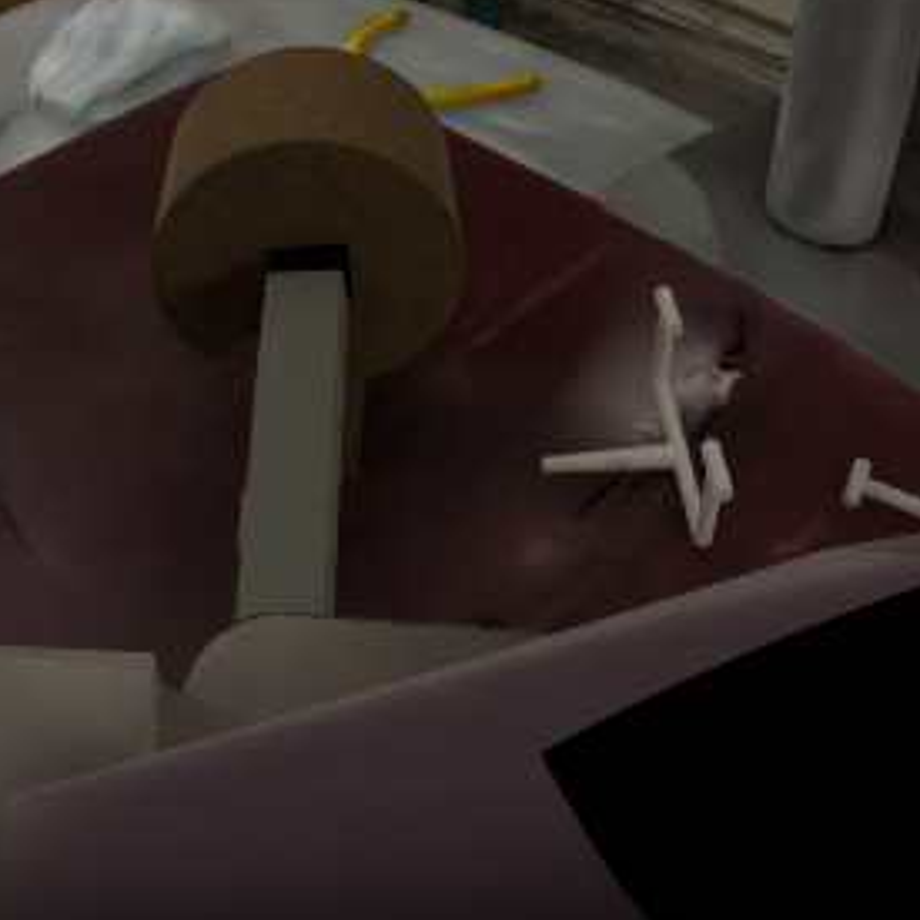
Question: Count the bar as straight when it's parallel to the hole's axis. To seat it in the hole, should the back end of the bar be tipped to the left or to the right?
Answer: right
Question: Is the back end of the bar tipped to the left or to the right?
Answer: left
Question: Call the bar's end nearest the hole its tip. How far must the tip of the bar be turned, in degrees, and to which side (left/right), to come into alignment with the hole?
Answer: 2.8 degrees, left
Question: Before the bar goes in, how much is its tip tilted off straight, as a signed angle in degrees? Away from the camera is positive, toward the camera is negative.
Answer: -14.5°
